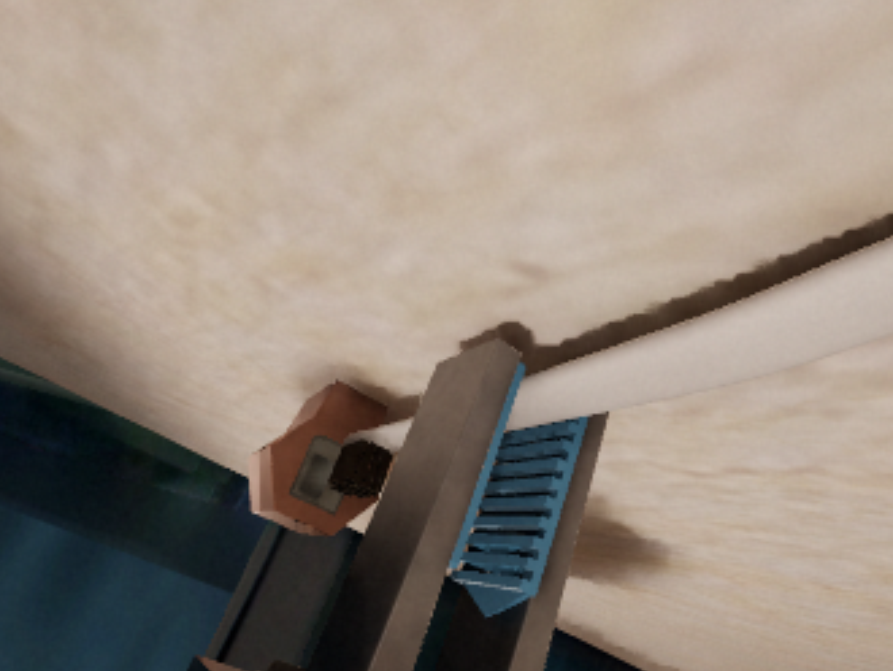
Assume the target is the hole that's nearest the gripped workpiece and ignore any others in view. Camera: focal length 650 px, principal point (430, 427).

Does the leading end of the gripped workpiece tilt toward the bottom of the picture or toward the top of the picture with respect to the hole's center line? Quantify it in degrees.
Down, 1 deg
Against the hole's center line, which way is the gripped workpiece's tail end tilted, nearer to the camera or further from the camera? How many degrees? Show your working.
If it were straight, the gripped workpiece would be seen about 17° from end-on
It's seen about 24° from end-on
Its tail end leans 24 - 17 = 7° further from the camera, so its leading end points nearer to the camera
So: Further, 7 deg
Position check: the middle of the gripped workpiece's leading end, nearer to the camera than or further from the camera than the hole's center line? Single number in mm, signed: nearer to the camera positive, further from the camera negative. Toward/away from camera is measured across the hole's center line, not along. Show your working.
Leading end at (347, 469), hole at (326, 473)
Gap along the axis ≈ 19.7 mm
Pushed straight in, it lands at (330, 472)
Its miss has a component of 4.4 px further from the camera
Scale that way ≈ 2.87 px/mm
Offset = 4.4 / 2.87 = 1.5 mm
So: -1.5
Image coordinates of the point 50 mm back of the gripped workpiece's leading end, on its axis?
(428, 447)
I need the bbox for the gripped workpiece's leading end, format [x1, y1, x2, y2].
[329, 442, 365, 496]
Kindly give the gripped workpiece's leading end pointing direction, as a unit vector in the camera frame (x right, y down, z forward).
[-0.51, 0.16, 0.84]
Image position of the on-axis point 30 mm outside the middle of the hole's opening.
(352, 468)
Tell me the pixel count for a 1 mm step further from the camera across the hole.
2.9
